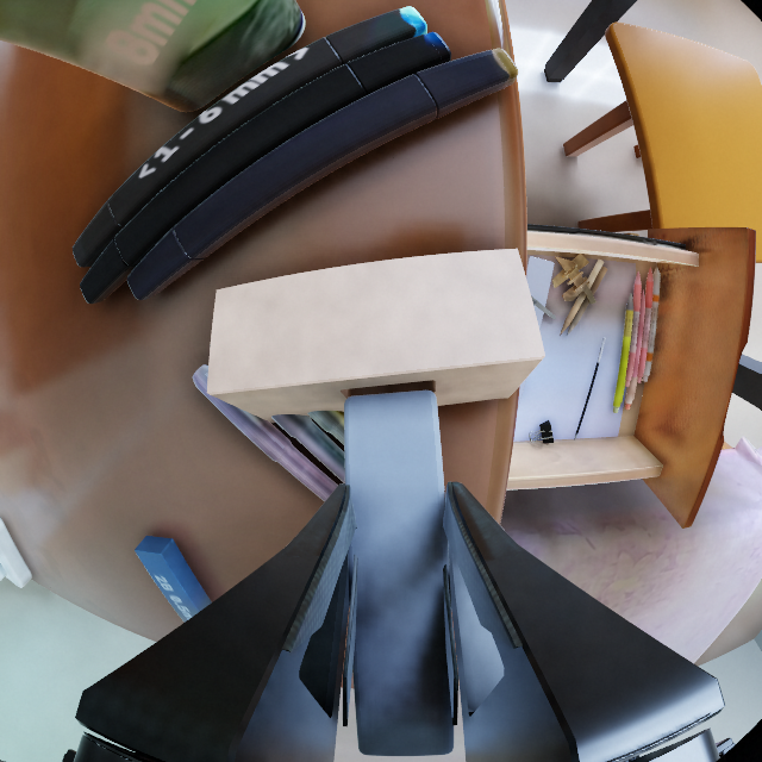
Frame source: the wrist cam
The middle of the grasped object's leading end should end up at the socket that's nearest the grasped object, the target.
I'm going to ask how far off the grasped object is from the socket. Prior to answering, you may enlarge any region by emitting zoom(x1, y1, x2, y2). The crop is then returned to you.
zoom(170, 300, 550, 680)
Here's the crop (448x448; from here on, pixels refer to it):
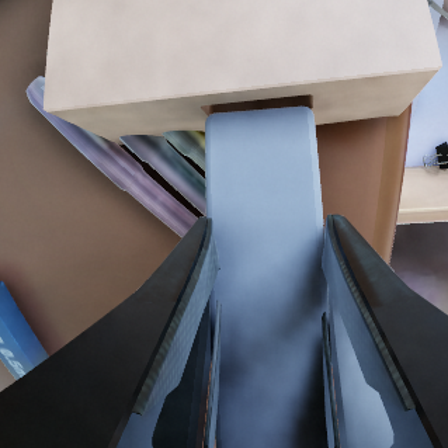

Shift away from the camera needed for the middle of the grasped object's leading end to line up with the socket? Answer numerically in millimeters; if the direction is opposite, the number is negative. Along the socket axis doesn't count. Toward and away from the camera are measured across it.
-2.3

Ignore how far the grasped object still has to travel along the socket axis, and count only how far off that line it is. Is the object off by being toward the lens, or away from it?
Away from the lens, 2.3 mm.

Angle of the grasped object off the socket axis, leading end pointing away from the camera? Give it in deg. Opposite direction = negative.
+6

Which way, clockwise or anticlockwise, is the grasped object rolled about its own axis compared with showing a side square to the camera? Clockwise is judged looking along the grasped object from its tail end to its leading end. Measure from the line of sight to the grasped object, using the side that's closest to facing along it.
Anticlockwise

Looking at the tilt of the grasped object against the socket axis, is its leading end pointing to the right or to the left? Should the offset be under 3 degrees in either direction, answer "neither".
neither

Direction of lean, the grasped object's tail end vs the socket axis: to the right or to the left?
Left

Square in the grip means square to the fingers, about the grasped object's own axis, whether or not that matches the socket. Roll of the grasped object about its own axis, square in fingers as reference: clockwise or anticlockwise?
Anticlockwise
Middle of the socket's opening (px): (258, 107)
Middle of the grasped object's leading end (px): (260, 117)
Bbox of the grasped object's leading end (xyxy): [204, 103, 312, 129]
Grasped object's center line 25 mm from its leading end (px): (265, 217)
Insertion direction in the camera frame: [-0.07, -0.96, 0.28]
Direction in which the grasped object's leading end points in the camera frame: [-0.04, -0.92, 0.38]
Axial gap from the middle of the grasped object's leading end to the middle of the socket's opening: 1.9 mm
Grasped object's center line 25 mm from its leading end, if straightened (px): (268, 218)
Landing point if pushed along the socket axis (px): (259, 110)
